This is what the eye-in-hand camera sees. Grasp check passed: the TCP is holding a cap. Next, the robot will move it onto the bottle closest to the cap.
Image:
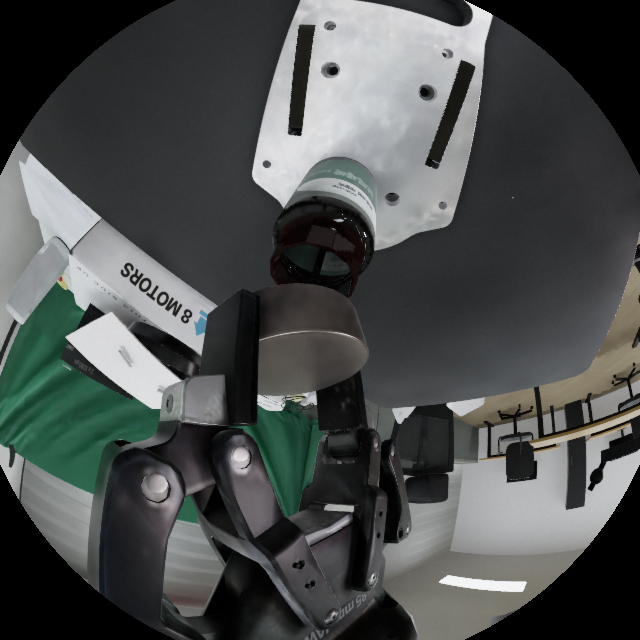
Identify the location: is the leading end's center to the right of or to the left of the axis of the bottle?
left

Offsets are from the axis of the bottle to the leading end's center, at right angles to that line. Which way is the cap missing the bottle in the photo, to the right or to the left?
It's missing it to the left.

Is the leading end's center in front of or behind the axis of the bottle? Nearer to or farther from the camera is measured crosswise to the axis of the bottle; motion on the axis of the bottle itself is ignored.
in front

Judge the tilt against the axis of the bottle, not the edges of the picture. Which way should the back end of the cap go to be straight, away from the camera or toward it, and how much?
Away from the camera, 6 degrees.

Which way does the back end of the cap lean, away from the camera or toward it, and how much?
Toward the camera, 6 degrees.

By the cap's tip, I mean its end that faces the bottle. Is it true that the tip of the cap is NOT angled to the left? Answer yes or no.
no

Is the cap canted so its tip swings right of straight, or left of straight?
Left
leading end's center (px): [289, 330]
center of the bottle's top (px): [312, 277]
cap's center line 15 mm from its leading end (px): [294, 365]
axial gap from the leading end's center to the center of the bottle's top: 41.1 mm
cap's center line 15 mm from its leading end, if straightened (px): [279, 364]
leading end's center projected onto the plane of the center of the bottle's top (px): [311, 261]
